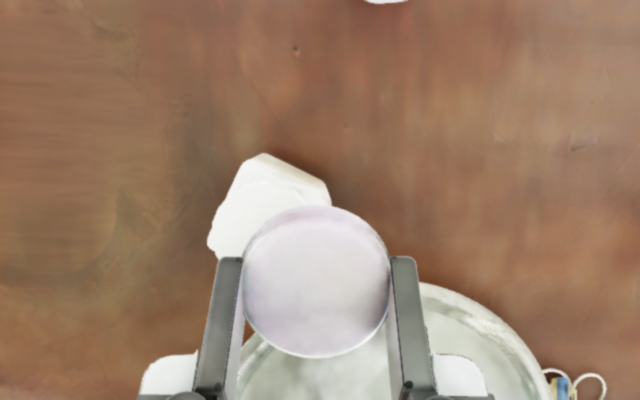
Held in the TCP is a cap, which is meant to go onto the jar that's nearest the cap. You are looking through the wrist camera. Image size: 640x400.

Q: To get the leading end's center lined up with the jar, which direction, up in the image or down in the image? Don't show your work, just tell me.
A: Up

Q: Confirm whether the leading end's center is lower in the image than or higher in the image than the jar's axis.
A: Lower

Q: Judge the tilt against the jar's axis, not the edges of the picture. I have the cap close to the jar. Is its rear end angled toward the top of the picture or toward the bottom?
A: Bottom

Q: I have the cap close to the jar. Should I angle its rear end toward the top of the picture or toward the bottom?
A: Top

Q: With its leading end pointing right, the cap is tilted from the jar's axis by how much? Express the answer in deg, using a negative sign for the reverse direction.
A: 0

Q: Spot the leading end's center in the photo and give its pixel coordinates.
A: x=315, y=276

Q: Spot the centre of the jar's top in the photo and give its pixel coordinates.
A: x=263, y=235

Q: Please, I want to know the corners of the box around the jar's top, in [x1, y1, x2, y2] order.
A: [211, 183, 314, 284]

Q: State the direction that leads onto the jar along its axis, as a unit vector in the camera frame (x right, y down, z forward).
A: [-0.02, -0.13, 0.99]

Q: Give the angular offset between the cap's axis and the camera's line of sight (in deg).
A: 25

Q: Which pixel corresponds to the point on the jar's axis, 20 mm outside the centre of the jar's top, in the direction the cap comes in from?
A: x=257, y=247

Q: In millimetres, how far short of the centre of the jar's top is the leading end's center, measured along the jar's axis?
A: Hard to tell when looking along the axis: about 35 to 55 mm. A look from the side would settle it.

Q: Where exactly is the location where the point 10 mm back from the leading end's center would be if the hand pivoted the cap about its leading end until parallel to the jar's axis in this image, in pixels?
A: x=316, y=286

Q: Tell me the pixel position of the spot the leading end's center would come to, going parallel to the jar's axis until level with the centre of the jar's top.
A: x=314, y=245

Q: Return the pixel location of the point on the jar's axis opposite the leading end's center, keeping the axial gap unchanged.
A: x=250, y=263
